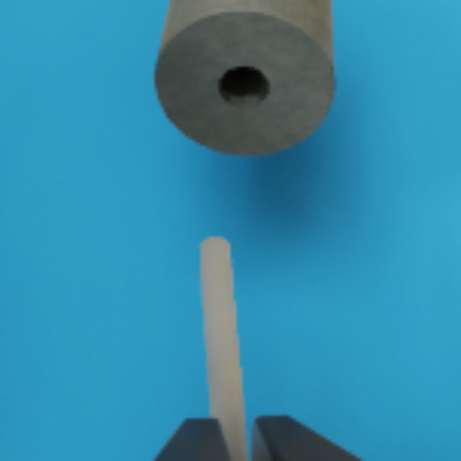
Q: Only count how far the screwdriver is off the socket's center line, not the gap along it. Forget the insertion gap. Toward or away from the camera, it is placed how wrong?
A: Too far away from the camera

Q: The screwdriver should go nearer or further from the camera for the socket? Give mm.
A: Nearer, 8 mm.

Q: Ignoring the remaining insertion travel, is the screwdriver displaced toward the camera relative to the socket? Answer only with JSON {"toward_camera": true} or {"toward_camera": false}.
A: {"toward_camera": false}

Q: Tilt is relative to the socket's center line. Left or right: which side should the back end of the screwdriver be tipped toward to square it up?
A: Left

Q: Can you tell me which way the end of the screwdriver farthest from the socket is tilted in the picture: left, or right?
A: Right

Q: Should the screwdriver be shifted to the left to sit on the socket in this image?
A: No

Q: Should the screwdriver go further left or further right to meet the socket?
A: right

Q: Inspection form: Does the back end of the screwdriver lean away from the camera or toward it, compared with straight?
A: The back end leans 10° away from the camera.

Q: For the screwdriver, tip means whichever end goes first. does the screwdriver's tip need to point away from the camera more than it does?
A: yes
